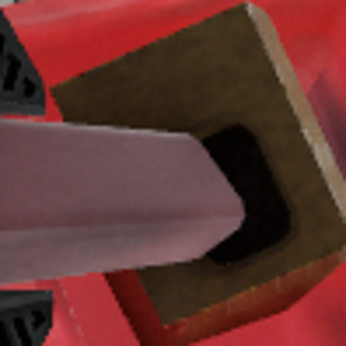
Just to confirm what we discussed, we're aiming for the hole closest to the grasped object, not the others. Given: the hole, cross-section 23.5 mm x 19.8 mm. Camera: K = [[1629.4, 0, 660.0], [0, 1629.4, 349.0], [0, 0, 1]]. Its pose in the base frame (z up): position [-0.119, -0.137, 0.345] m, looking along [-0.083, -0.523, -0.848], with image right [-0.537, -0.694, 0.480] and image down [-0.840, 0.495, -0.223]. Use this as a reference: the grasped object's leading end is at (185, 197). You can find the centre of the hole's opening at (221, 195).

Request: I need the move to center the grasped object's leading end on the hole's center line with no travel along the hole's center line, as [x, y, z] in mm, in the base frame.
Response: [-2.8, -4.3, 2.7]
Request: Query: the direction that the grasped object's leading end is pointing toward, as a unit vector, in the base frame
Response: [-0.03, -0.62, -0.79]
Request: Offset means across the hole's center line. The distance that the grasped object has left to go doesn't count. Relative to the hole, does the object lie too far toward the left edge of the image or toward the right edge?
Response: It lies too far toward the left edge.
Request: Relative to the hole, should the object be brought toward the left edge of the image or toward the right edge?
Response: It should be brought toward the right edge.
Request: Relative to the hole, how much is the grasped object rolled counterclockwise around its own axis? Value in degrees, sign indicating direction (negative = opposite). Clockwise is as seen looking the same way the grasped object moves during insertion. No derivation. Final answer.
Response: 12
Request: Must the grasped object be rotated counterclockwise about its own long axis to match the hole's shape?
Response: No
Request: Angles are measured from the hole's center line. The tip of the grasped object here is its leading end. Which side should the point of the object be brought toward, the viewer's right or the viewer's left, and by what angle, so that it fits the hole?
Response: The viewer's left, 6°
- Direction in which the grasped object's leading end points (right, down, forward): [0.07, -0.10, 0.99]
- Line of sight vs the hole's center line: 13°
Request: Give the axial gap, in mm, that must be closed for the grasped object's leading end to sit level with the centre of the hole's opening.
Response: Can't tell exactly from nearly end-on: probably 0 to 21 mm. A side view would settle it.
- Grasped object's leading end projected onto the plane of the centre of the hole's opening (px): (189, 197)
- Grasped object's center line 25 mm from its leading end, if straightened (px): (147, 200)
